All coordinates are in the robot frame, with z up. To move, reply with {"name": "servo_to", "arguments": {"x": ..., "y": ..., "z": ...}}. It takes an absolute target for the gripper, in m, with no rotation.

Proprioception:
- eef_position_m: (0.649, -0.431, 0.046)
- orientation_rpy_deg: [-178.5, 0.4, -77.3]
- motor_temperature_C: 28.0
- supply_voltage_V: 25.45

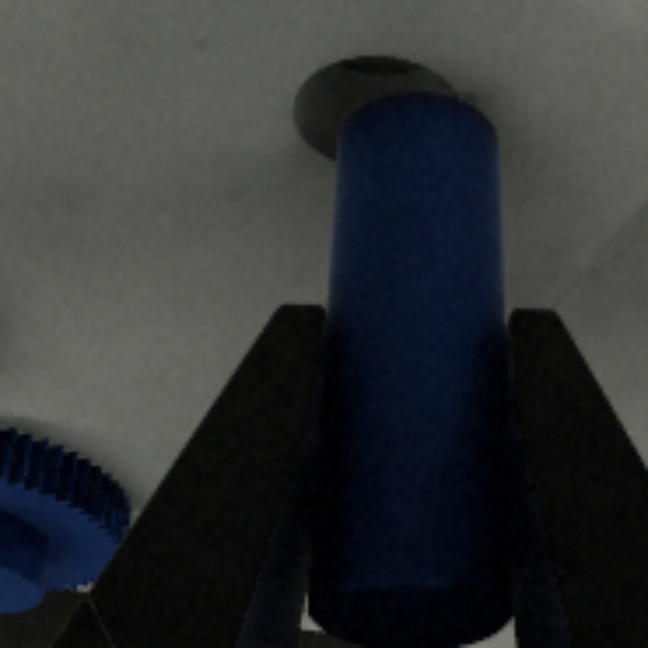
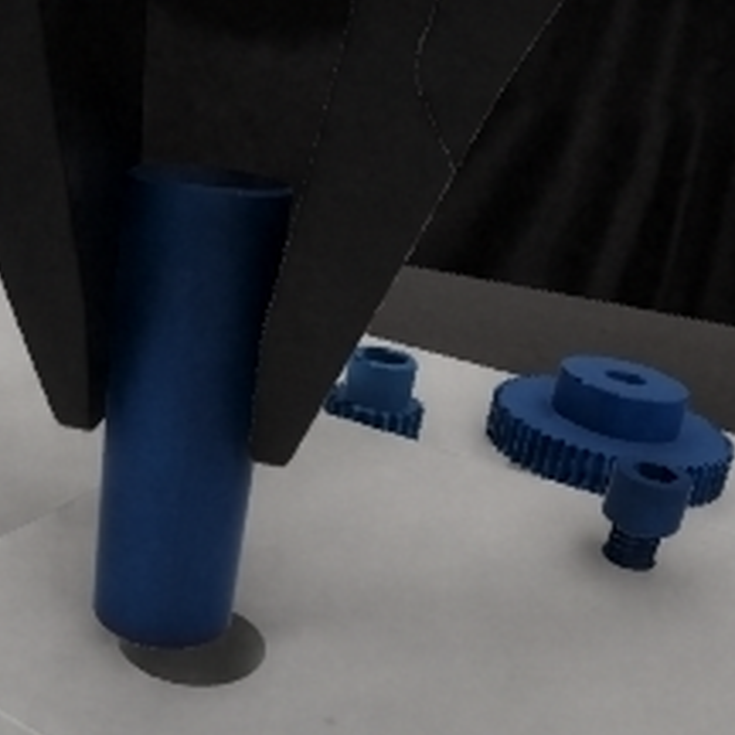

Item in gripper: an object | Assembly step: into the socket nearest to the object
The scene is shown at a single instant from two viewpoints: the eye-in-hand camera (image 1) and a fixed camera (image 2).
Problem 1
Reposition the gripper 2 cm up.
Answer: {"name": "servo_to", "arguments": {"x": 0.649, "y": -0.431, "z": 0.066}}
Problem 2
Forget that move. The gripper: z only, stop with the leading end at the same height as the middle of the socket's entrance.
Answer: {"name": "servo_to", "arguments": {"x": 0.649, "y": -0.431, "z": 0.044}}
